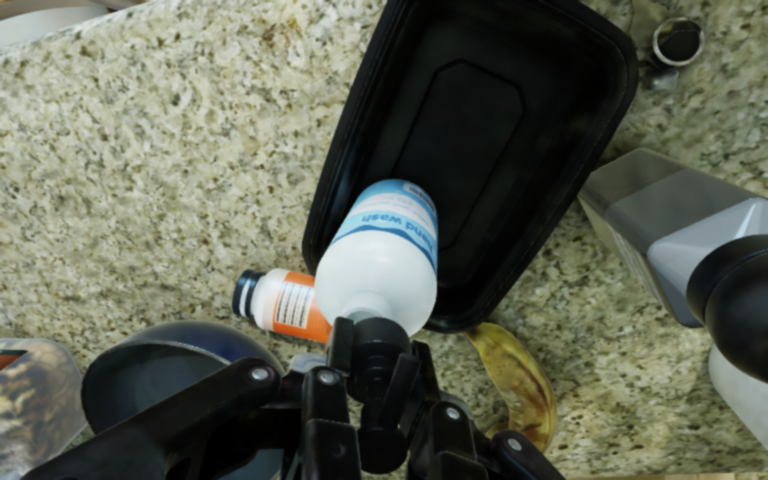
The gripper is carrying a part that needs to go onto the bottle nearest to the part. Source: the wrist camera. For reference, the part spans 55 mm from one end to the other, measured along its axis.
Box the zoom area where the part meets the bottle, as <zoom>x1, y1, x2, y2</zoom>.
<zoom>150, 130, 500, 480</zoom>
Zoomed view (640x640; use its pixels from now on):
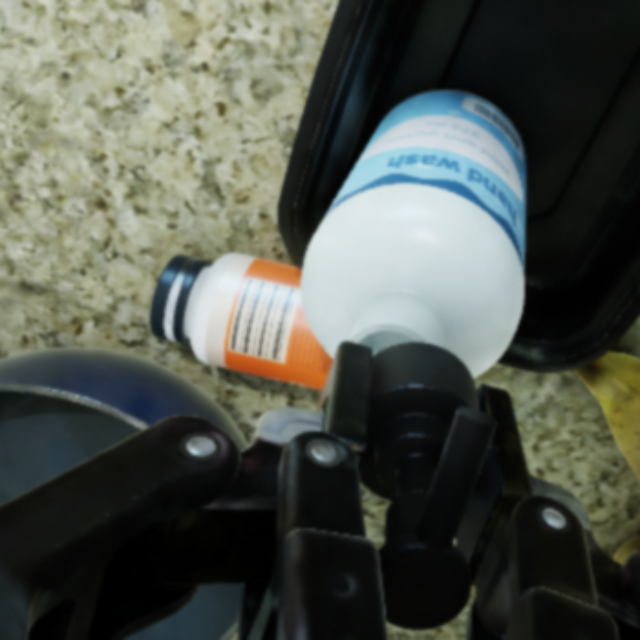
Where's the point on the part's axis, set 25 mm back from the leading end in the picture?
(416, 467)
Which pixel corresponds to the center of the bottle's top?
(390, 364)
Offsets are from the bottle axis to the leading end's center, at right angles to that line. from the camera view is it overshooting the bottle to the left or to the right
to the right
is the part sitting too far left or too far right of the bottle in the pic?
too far right
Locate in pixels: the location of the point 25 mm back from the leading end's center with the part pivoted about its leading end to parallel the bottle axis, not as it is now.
(396, 480)
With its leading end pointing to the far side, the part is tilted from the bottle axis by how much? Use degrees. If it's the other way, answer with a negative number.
+9
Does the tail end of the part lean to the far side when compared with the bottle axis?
no
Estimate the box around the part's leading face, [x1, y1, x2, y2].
[352, 341, 476, 450]
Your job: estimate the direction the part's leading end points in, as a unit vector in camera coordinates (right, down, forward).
[-0.03, -0.28, 0.96]
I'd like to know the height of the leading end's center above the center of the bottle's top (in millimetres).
20.4 mm
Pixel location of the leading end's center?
(414, 397)
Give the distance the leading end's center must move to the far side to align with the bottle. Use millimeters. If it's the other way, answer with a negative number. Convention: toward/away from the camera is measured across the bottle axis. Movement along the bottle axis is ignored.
+8.5
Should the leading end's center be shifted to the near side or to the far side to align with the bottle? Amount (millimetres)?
far side, 8.5 mm
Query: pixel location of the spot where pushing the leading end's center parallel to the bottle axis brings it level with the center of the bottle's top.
(425, 344)
